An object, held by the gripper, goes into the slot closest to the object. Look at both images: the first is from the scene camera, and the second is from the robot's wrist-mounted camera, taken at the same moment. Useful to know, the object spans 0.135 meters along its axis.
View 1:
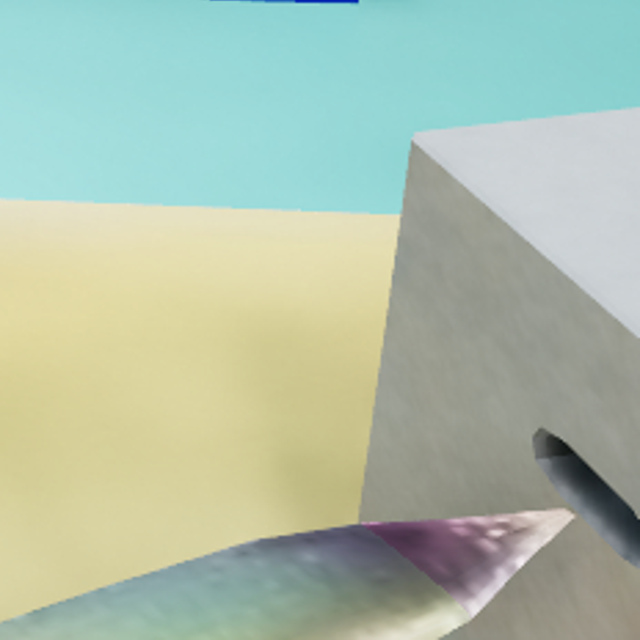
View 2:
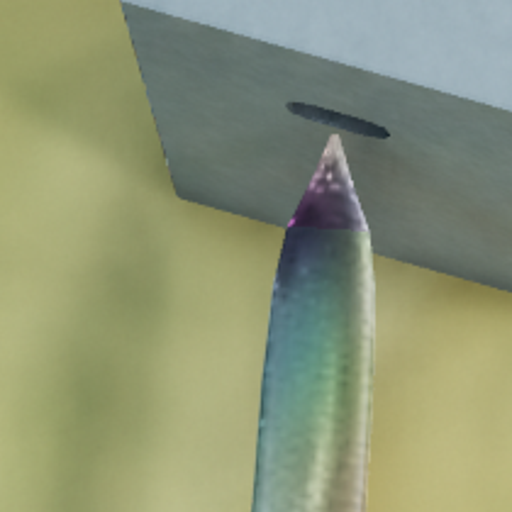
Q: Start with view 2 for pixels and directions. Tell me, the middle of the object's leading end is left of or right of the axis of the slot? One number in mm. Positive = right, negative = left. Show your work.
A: Leading end at (335, 134), slot at (337, 120)
Gap along the axis ≈ 1.7 mm
Pushed straight in, it lands at (338, 124)
Its miss has a component of 1.9 px right
Scale that way ≈ 7.04 px/mm
Offset = 1.9 / 7.04 = 0.3 mm
=> 0.3
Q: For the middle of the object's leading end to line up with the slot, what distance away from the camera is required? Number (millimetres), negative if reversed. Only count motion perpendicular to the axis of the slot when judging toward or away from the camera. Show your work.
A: View 2: leading end at (335, 134), slot at (337, 120)
View 1: leading end at (570, 512), slot at (592, 498)
Let g be the gap along the axis, d the offset away from view 2's camera, and s the offset to the right in view 2
s ≈ 0.3 mm
In view 2 it looks 1.9 mm out along the axis: 0.88 g + 0.47 d = 1.9
In view 1 it looks 0.8 mm across the axis (down is positive): 0.63 d + 0.78 s = 0.8
Solving: g = 1.7 mm, d = 0.9 mm
=> -0.9
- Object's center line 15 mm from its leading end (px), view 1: (410, 569)
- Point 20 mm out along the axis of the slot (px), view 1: (341, 532)
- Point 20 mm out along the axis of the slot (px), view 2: (296, 243)
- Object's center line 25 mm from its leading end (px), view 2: (322, 297)
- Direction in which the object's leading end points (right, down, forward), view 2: [0.05, -0.97, 0.24]
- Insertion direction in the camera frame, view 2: [0.27, -0.93, 0.27]
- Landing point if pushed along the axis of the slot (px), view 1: (590, 509)
